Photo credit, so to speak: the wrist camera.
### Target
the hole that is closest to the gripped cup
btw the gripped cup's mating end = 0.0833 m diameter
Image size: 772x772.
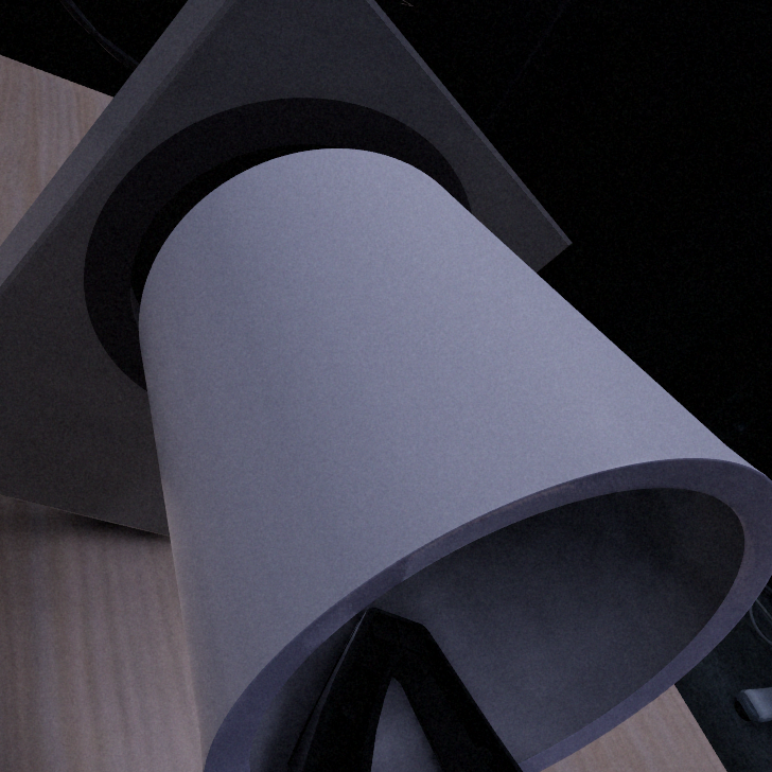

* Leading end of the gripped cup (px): (323, 324)
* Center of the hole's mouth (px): (294, 292)
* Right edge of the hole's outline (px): (439, 243)
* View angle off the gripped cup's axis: 37 degrees
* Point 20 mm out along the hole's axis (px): (310, 339)
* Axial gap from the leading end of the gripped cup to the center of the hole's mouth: 30.7 mm
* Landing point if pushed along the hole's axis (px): (295, 250)
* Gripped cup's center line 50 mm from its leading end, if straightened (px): (385, 493)

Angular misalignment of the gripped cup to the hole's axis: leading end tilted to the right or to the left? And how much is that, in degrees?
Left, 5 degrees

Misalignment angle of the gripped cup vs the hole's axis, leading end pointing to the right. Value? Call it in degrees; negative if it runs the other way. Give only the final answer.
-5

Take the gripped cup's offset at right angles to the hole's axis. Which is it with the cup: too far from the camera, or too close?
Too close to the camera, 13.7 mm.

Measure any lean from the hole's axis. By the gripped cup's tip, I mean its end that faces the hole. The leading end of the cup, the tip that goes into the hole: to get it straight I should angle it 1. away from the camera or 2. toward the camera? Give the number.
2
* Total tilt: 8 degrees
